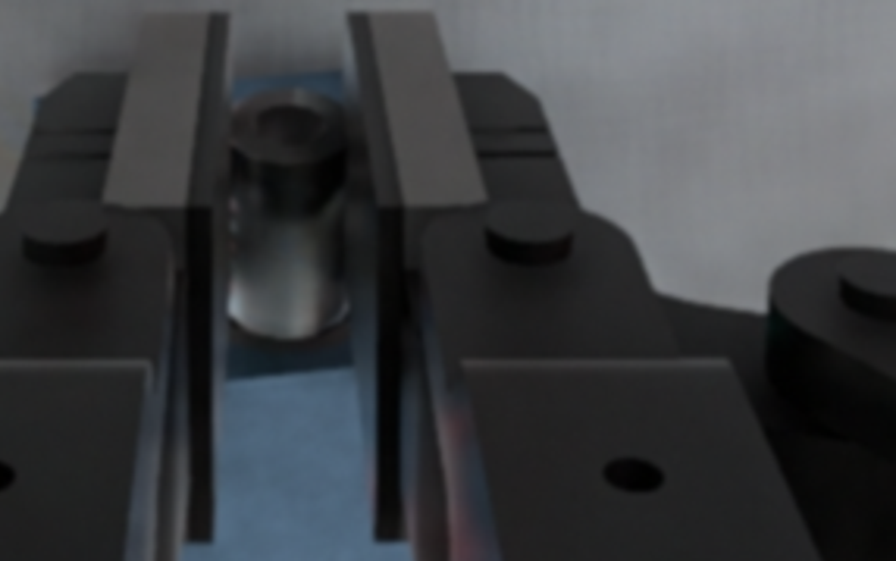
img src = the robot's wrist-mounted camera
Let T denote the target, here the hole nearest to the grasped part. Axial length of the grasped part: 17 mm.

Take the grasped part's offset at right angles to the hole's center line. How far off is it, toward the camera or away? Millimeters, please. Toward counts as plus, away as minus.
+5.5 mm
